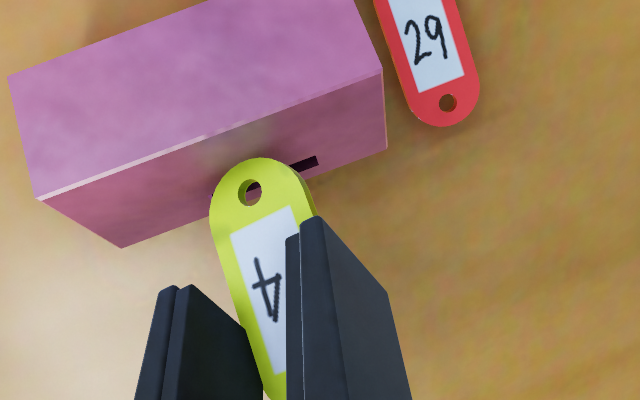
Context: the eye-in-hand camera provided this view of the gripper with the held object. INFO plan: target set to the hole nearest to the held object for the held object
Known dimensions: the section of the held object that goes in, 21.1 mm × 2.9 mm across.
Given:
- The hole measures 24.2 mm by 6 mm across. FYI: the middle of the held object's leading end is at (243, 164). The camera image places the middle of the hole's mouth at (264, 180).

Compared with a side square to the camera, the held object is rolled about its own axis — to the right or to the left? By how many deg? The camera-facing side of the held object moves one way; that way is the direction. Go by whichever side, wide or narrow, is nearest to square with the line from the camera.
25° left
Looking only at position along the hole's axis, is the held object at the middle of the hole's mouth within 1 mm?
yes
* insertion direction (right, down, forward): [-0.33, -0.89, 0.32]
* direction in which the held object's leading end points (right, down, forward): [-0.33, -0.90, 0.29]
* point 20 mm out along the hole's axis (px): (294, 266)
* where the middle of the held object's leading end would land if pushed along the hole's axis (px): (243, 164)
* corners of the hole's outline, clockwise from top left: (207, 195), (315, 155), (319, 164), (214, 204)
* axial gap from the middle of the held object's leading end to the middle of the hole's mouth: 0 mm
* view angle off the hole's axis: 69°
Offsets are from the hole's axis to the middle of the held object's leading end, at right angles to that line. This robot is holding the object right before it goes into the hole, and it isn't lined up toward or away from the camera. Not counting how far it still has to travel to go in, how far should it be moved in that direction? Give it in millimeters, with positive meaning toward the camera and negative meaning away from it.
-12 mm
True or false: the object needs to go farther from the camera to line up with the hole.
True
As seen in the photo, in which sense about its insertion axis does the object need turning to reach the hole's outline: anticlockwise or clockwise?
clockwise
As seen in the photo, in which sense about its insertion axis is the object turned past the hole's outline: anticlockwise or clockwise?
anticlockwise
